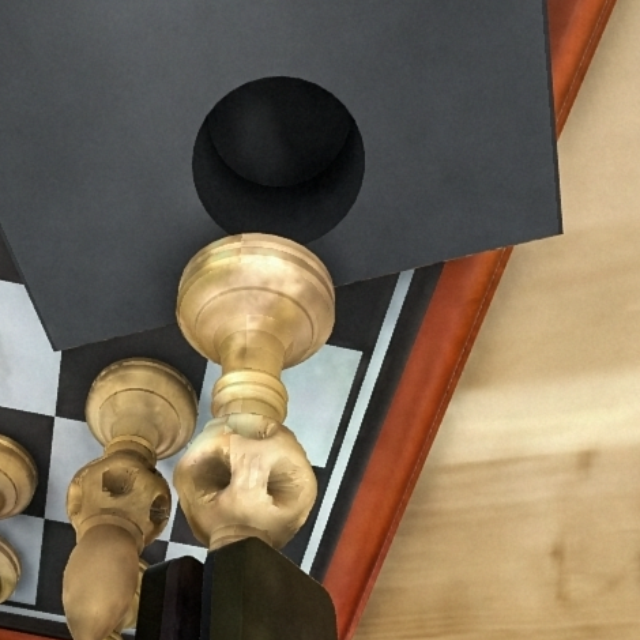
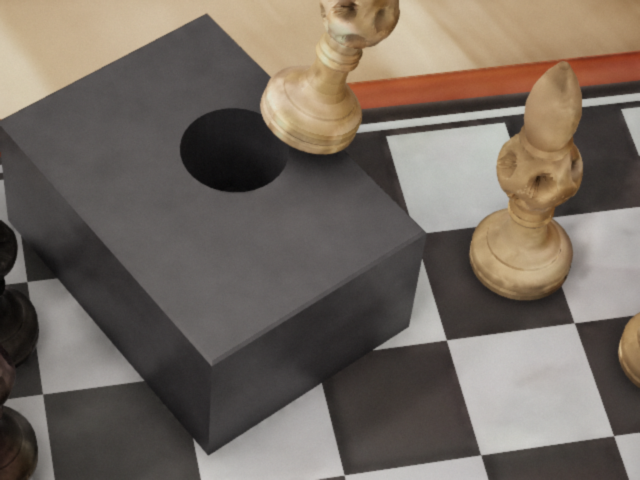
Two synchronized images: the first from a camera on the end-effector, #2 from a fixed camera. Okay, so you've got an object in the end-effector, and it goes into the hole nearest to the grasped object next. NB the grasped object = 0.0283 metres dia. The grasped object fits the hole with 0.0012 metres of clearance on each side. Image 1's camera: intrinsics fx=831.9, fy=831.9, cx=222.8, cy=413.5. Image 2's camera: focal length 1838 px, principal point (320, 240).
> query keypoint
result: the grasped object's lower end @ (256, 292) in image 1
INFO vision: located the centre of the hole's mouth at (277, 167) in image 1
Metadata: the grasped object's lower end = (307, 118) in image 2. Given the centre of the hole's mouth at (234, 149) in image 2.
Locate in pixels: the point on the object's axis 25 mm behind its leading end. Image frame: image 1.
(248, 395)

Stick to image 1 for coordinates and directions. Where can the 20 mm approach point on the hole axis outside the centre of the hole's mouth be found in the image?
(277, 205)

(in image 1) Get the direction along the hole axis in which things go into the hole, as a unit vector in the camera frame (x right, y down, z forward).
[0.06, -0.55, 0.83]

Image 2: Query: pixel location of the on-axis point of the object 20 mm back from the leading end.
(331, 69)

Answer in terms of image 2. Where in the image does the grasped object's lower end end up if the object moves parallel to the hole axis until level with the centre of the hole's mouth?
(305, 139)

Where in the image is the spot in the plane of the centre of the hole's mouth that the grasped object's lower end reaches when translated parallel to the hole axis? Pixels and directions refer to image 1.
(257, 272)

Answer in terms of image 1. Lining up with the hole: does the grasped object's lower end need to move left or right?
right

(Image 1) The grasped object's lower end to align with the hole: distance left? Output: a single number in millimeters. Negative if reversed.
-3

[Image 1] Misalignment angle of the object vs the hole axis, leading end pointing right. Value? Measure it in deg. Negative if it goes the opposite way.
1

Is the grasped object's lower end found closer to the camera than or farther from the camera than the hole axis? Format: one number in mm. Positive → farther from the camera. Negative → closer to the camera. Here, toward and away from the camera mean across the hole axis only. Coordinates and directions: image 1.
20

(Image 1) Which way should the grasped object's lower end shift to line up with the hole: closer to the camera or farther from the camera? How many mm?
20 mm closer

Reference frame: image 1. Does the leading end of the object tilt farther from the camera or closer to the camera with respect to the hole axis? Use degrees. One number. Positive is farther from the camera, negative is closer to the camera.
-16

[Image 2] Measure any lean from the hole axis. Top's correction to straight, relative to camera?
6° toward the camera.
